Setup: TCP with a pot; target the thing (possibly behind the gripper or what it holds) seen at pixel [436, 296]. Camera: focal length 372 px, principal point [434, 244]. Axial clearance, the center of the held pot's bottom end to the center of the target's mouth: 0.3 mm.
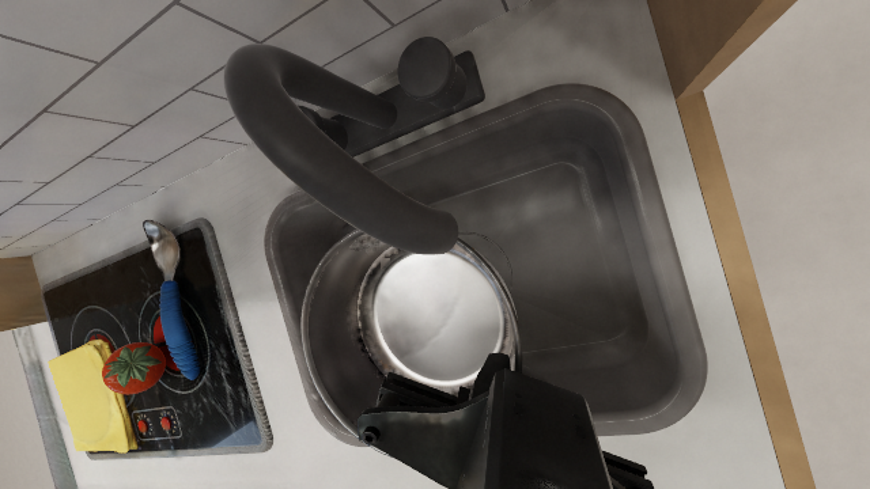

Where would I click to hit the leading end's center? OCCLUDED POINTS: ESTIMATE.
[434, 317]
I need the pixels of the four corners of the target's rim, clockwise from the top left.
[262, 217], [605, 81], [700, 415], [325, 438]
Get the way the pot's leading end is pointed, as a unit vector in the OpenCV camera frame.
[0.37, -0.10, 0.92]
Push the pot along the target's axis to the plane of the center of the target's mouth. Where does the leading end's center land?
[434, 317]
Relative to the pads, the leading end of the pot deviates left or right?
Right
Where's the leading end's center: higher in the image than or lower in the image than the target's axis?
Lower
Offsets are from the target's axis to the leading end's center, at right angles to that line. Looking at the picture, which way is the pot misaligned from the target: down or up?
Down
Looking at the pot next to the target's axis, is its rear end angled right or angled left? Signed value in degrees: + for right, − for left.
0
